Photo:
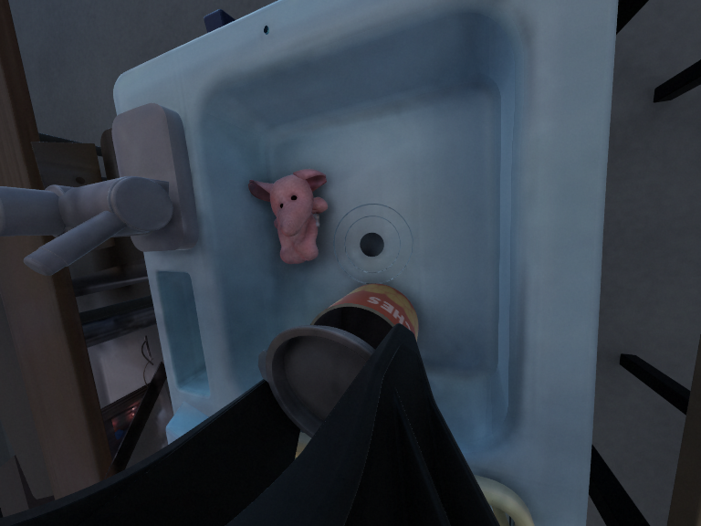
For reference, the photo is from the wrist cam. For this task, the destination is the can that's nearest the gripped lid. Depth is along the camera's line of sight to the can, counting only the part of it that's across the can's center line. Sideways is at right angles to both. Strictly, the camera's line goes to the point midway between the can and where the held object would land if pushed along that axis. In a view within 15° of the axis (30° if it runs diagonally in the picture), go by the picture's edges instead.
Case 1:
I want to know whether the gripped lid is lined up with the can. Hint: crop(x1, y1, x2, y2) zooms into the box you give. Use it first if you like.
crop(240, 260, 460, 480)
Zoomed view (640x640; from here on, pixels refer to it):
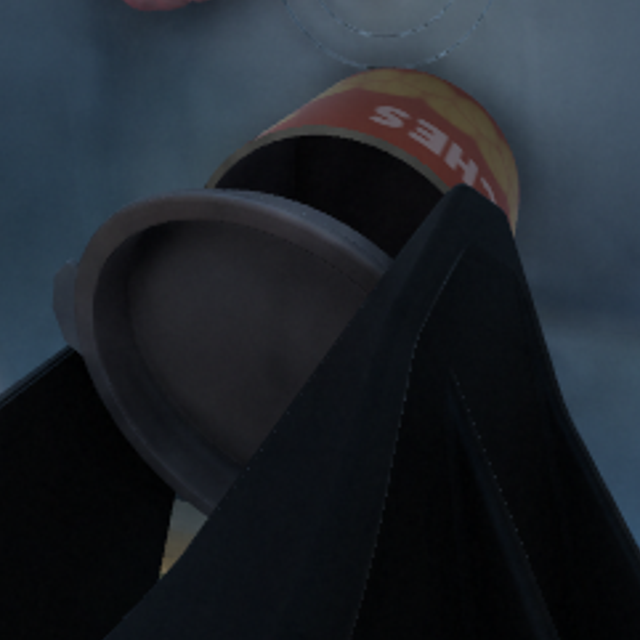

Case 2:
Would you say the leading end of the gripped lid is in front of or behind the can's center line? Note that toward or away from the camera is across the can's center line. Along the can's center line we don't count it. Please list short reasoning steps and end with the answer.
Leading end at [282, 353], can at [332, 285]
Gap along the axis ≈ 25.8 mm
Pushed straight in, it lands at [335, 271]
Its miss has a component of 13.6 px toward the viewer
Scale that way ≈ 4.6 px/mm
Offset = 13.6 / 4.6 = 3.0 mm
=> in front

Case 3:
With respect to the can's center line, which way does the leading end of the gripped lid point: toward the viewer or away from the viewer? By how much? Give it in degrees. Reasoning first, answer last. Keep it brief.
Leading end at [282, 353]
10 mm back along its center line: [251, 406]
If it were straight, that would be at [255, 396]
The difference has a component of 11.2 px away from the viewer
At about 5.7 px/mm, that's 11.2 / 5.7 = 2.0 mm
Its tail end leans asin(2.0 / 10) = 12° that way, so its leading end points toward the viewer
=> toward, 12 deg

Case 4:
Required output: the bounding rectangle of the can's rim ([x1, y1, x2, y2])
[195, 134, 492, 430]

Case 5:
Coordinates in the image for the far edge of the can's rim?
[264, 392]

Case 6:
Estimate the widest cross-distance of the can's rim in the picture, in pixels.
322 px

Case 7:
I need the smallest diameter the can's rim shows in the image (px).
266 px

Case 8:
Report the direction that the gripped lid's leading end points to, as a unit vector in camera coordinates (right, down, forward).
[0.40, -0.32, 0.86]

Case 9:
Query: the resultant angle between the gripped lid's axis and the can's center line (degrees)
11 deg
